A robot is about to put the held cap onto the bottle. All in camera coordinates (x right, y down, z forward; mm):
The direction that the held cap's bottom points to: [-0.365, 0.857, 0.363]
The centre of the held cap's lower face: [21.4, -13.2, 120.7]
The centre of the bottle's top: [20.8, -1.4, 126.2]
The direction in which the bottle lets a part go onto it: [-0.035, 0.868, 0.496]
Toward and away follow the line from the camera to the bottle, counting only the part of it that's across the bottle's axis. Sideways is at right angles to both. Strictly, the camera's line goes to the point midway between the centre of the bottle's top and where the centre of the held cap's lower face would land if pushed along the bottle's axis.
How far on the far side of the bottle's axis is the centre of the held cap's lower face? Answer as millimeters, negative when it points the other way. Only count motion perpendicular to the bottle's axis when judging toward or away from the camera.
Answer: 1.1
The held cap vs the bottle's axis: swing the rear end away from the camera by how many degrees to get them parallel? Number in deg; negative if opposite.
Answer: -11
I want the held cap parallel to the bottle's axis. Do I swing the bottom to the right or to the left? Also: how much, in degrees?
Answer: 18° right
